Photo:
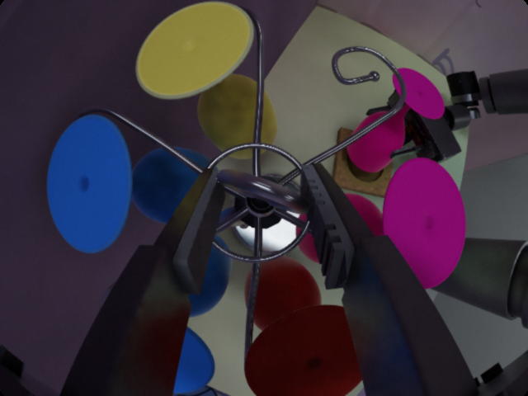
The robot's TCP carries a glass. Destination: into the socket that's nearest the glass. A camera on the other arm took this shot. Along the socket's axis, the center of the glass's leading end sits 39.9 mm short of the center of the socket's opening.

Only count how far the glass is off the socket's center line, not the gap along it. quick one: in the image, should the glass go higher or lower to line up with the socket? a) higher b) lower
b

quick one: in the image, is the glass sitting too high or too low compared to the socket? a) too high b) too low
a

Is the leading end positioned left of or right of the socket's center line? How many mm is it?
Left, 14 mm

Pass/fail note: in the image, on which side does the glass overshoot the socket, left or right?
Left

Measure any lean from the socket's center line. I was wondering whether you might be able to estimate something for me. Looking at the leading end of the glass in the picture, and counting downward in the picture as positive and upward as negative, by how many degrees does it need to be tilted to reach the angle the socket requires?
-9°

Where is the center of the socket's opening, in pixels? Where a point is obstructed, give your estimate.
(366, 161)

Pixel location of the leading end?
(367, 150)

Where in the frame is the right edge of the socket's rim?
(384, 162)

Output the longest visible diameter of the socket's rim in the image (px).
42 px

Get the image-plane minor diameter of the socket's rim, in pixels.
36 px

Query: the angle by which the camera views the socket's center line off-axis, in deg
28°

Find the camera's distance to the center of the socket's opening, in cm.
44.7 cm

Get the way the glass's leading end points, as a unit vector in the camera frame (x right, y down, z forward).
[0.00, 0.24, 0.97]

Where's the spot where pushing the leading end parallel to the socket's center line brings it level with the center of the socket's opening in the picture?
(359, 156)

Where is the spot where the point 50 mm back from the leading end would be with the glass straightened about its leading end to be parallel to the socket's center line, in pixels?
(380, 141)
